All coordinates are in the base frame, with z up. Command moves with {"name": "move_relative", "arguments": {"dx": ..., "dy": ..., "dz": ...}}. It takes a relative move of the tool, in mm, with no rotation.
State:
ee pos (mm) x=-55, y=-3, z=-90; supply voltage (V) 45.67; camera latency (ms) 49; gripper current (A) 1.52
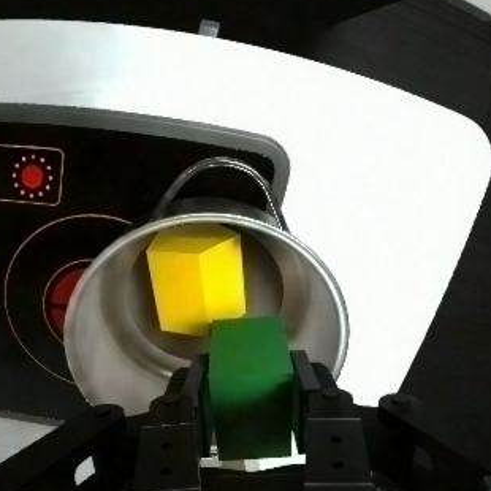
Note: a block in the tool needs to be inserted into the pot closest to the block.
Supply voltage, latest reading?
45.67 V

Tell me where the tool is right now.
x=-55, y=-3, z=-90

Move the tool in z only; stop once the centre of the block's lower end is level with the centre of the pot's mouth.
{"name": "move_relative", "arguments": {"dx": 0, "dy": 0, "dz": -7}}
